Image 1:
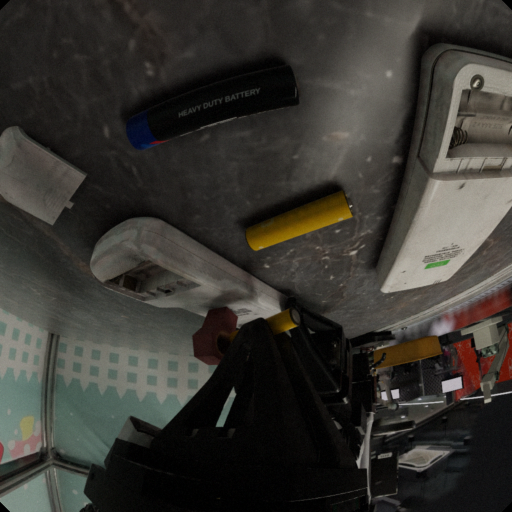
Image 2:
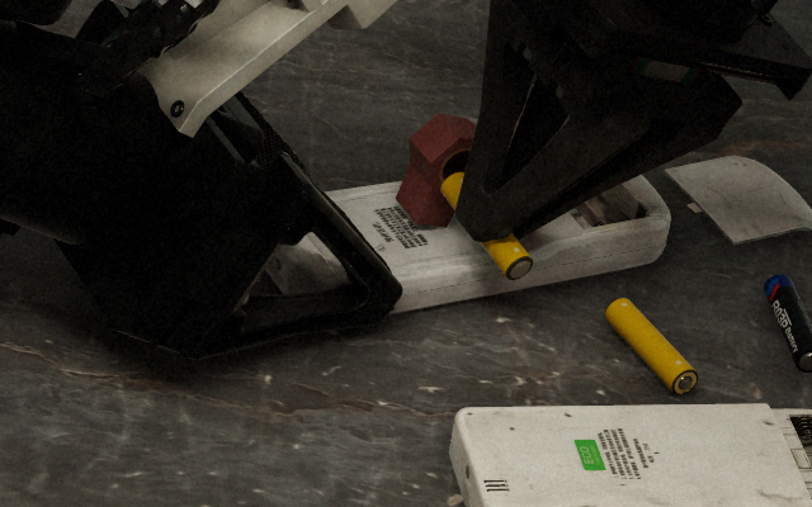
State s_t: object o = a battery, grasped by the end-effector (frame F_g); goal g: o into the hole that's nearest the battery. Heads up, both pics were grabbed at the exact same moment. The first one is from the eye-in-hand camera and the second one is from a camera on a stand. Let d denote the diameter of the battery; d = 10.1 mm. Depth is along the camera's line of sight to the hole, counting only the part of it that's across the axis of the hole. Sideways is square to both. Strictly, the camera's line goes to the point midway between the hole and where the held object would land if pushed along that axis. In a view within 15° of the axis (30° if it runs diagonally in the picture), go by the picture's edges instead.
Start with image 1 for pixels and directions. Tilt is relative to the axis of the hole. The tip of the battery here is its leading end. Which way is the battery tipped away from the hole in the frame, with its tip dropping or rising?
dropping
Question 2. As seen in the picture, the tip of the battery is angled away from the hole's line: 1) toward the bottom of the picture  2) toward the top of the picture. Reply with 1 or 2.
1
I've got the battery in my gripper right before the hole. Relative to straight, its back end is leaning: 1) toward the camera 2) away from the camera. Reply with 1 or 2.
1
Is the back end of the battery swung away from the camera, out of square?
No
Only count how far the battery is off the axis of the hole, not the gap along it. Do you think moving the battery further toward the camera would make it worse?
No
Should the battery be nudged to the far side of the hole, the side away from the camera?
No
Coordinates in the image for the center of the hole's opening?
(224, 343)
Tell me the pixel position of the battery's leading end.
(233, 340)
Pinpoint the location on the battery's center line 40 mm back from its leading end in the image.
(291, 318)
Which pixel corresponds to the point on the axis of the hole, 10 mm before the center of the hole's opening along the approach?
(238, 342)
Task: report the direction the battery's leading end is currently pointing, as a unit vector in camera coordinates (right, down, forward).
[-0.78, 0.46, 0.43]
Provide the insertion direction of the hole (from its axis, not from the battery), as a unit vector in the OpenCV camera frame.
[-0.84, 0.28, 0.46]
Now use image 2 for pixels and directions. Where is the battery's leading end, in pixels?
(451, 180)
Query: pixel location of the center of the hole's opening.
(460, 168)
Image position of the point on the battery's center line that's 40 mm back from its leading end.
(515, 263)
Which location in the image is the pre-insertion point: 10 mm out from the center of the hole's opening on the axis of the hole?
(475, 184)
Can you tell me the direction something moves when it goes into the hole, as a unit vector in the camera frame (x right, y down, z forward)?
[-0.46, -0.55, 0.70]
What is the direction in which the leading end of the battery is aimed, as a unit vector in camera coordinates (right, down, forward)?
[-0.50, -0.67, 0.55]
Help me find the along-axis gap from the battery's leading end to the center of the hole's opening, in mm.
3.1 mm
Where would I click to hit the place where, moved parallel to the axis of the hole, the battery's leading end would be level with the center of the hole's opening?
(447, 175)
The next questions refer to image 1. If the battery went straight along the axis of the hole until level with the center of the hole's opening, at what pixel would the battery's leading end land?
(229, 341)
